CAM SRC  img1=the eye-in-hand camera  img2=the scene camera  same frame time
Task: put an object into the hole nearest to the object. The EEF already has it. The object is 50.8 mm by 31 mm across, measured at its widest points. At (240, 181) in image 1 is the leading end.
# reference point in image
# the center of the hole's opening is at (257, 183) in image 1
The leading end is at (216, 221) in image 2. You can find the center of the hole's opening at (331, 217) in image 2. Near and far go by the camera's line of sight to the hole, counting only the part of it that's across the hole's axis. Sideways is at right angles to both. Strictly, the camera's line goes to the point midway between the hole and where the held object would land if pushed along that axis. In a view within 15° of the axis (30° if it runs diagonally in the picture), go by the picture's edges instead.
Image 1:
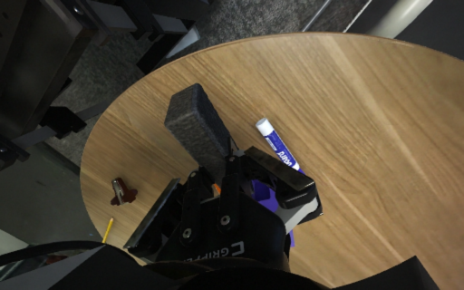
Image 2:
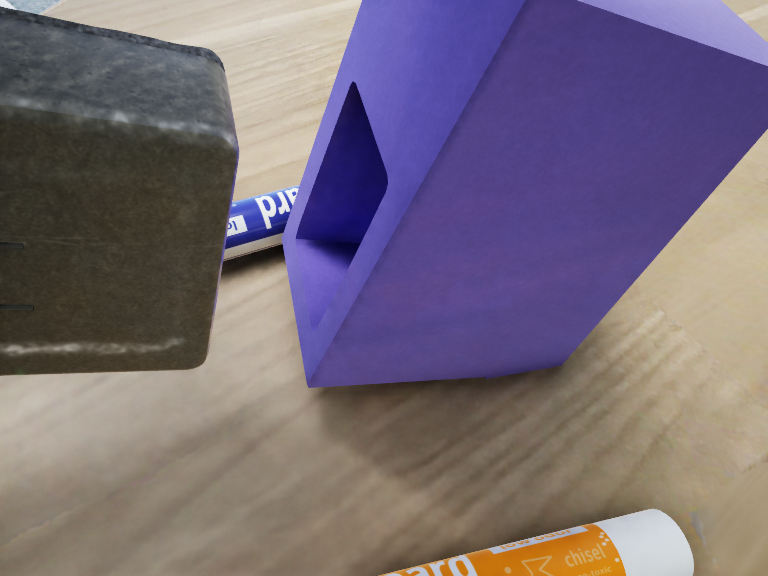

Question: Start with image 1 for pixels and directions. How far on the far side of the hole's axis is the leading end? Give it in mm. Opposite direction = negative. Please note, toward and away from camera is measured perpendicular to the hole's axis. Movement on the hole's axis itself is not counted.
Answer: -3
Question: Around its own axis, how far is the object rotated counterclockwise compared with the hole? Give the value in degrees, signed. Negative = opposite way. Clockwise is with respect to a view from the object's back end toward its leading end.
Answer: 10
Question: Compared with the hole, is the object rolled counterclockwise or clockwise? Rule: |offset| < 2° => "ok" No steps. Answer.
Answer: counterclockwise
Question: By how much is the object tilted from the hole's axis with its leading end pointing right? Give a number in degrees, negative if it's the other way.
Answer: -1
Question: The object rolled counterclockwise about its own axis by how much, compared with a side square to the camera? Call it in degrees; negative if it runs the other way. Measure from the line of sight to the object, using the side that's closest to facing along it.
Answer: -20
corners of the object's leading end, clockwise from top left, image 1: (227, 170), (247, 162), (255, 193), (231, 202)
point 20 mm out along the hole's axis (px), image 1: (251, 175)
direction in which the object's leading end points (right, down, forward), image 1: [0.41, 0.66, 0.63]
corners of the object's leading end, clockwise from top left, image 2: (226, 53), (244, 143), (207, 370), (200, 266)
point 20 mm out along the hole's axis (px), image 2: (243, 209)
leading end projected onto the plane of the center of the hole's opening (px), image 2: (357, 231)
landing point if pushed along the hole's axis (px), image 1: (248, 191)
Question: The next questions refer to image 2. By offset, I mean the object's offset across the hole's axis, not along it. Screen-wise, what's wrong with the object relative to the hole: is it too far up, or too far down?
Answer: It's too far down on the screen.
